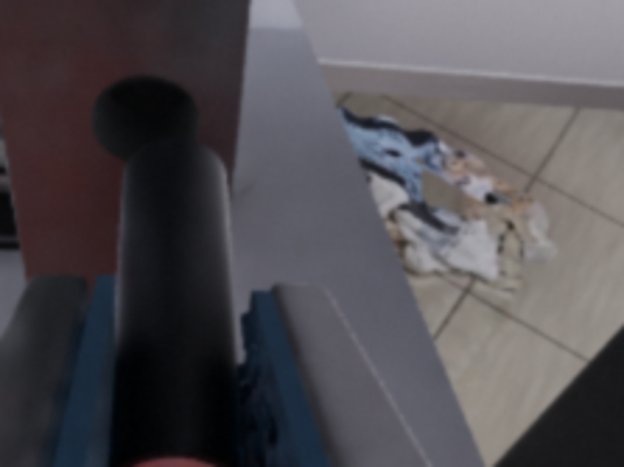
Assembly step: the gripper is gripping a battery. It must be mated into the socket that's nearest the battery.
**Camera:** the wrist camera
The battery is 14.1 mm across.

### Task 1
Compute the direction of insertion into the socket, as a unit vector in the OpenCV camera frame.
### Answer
[0.02, -0.78, 0.63]

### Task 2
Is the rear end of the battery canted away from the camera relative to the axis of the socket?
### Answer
no

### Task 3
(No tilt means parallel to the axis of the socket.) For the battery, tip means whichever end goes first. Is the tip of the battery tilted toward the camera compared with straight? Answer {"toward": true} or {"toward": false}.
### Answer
{"toward": false}

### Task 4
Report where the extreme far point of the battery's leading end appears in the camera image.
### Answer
(172, 207)

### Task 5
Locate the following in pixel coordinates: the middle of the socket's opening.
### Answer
(145, 122)

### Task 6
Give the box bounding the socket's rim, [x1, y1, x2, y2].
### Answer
[91, 75, 200, 165]

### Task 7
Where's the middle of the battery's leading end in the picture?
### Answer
(174, 170)

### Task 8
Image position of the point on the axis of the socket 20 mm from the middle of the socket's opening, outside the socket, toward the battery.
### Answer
(140, 214)

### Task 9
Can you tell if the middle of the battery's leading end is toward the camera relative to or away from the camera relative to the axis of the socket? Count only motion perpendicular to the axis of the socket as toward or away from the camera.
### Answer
toward

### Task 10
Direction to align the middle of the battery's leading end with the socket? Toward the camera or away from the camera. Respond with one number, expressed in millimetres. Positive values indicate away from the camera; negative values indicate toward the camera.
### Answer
2.6

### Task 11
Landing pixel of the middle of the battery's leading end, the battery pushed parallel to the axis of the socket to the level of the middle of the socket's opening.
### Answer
(176, 109)

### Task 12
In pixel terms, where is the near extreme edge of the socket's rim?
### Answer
(146, 75)

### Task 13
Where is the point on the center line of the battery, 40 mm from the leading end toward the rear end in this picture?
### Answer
(174, 404)

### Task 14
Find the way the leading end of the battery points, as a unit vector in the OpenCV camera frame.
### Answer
[0.00, -0.76, 0.65]
